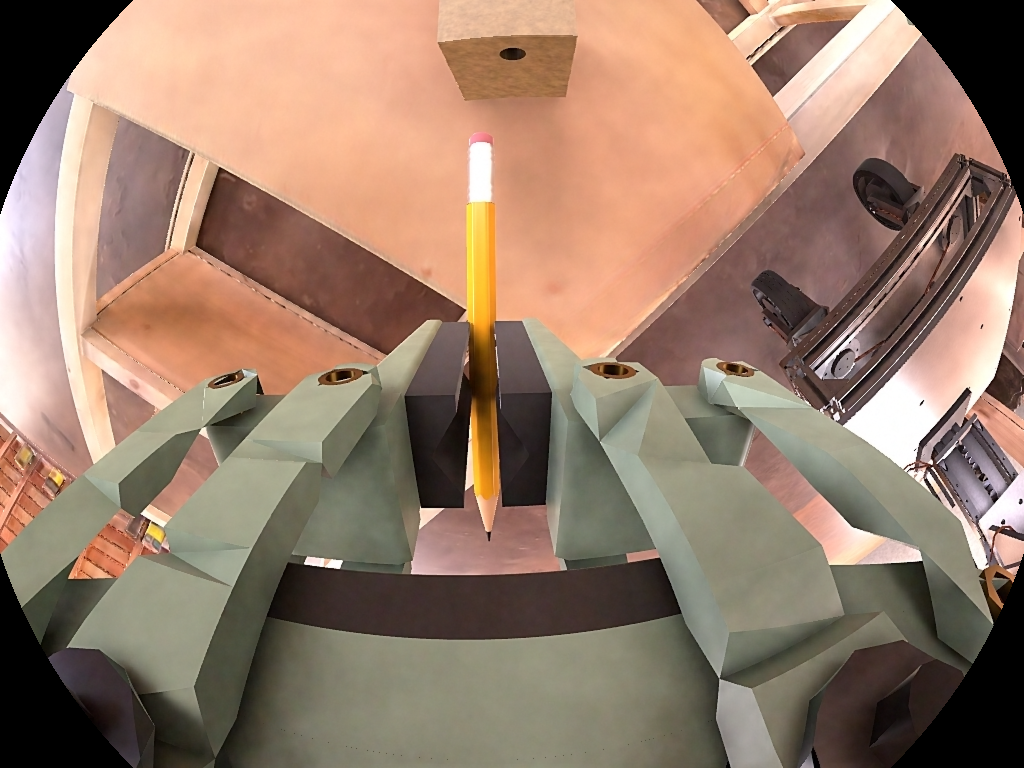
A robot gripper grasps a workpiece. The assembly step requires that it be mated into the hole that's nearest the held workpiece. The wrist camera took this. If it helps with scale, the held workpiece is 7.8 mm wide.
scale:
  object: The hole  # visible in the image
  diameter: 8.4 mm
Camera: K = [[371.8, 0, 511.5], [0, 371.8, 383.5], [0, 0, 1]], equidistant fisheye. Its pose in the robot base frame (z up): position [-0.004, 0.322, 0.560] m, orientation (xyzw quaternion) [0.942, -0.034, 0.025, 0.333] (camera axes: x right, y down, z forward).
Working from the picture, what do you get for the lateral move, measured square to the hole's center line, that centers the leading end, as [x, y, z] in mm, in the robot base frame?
[9.8, -2.5, -5.2]

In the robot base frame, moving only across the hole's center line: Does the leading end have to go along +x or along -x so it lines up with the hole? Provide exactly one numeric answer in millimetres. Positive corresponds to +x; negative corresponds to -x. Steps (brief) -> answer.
Move right ≈ 9.7 mm, along [1.00, -0.04, 0.04]
Move to the far side ≈ 5.9 mm, along [0.02, -0.35, -0.94]
x: 9.7 × 1.0 + 5.9 × 0.02 = 9.8 mm
So: 9.8

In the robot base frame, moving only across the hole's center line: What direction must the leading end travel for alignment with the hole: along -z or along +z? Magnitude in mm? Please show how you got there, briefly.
Move right ≈ 9.7 mm, along [1.00, -0.04, 0.04]
Move to the far side ≈ 5.9 mm, along [0.02, -0.35, -0.94]
z: 9.7 × 0.04 + 5.9 × -0.94 = -5.2 mm
So: -z, 5.2 mm

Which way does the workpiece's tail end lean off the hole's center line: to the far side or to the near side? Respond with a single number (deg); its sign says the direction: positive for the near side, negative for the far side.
7

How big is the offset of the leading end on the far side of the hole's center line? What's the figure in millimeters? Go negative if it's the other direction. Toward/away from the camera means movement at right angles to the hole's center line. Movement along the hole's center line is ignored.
-5.9

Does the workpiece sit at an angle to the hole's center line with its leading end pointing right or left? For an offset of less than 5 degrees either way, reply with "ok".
ok

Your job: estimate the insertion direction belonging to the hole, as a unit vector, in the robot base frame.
[0.05, 0.93, -0.35]

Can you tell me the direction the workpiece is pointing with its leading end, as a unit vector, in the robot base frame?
[0.06, 0.89, -0.46]

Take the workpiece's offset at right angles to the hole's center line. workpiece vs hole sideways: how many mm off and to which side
9.7 mm, left

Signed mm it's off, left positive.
9.7 mm

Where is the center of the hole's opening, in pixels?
[512, 54]

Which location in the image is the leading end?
[481, 135]

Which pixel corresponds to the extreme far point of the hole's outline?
[512, 60]

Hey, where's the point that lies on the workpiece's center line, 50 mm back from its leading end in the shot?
[481, 304]

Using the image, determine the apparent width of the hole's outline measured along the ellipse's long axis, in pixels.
27 px

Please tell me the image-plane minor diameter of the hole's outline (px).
12 px

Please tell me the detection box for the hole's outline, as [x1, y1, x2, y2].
[499, 47, 525, 60]

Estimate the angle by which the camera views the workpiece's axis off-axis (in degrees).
63 degrees

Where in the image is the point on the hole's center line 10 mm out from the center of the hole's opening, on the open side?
[513, 78]

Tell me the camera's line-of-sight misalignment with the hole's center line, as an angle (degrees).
57 degrees

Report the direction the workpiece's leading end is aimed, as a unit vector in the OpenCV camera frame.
[-0.01, -0.98, -0.20]

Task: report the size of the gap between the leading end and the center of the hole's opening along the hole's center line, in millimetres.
32.9 mm

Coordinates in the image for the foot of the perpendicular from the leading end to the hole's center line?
[514, 141]

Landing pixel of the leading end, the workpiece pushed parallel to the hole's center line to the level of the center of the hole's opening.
[481, 45]

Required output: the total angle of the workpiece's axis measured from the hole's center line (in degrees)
7 degrees
